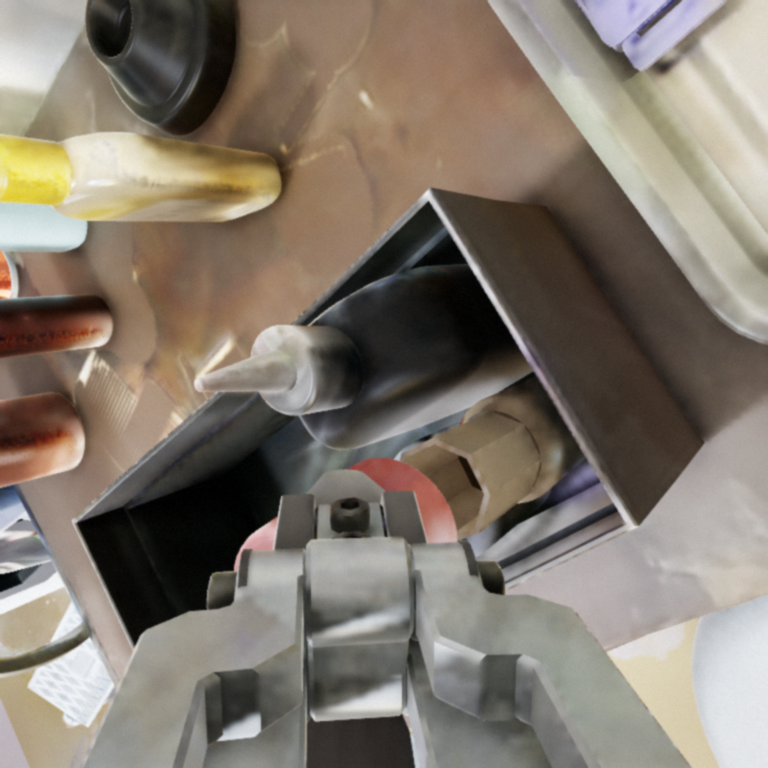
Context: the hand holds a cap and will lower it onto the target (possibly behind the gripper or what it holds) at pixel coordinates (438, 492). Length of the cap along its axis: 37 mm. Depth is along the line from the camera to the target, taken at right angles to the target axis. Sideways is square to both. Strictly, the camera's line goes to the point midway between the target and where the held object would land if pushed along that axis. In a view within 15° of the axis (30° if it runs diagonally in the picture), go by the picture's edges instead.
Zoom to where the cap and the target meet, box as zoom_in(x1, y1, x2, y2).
zoom_in(280, 400, 520, 640)
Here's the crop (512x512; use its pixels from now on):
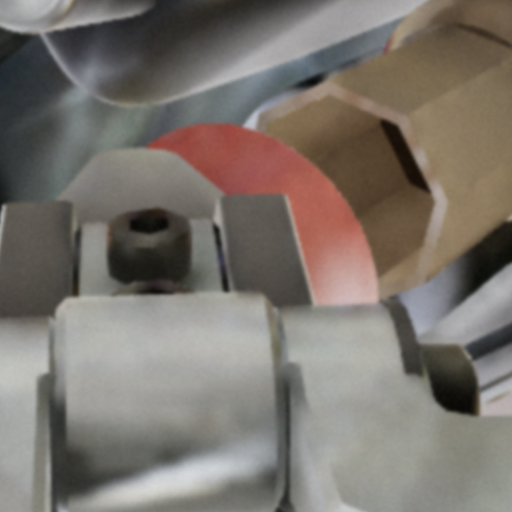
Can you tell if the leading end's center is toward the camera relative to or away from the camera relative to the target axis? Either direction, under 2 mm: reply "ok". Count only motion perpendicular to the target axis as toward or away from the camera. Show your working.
Leading end at (242, 262), target at (339, 196)
Gap along the axis ≈ 16.6 mm
Pushed straight on, it lands at (320, 215)
Its miss has a component of 25.9 px away from the camera
Scale that way ≈ 7.26 px/mm
Offset = 25.9 / 7.26 = 3.6 mm
So: Away
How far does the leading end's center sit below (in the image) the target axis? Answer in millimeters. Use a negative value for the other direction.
0.7
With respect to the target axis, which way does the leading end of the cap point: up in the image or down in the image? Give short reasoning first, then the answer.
Leading end at (242, 262)
10 mm back along its center line: (193, 303)
If it were straight, that would be at (189, 295)
The difference has a component of 8.7 px down in the image
At about 10.25 px/mm, that's 8.7 / 10.25 = 0.8 mm
Its back end leans asin(0.8 / 10) = 5° that way, so its leading end points up in the image
So: Up
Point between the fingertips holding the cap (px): (121, 320)
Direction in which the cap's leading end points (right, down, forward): [0.50, -0.23, 0.84]
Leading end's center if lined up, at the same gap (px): (262, 242)
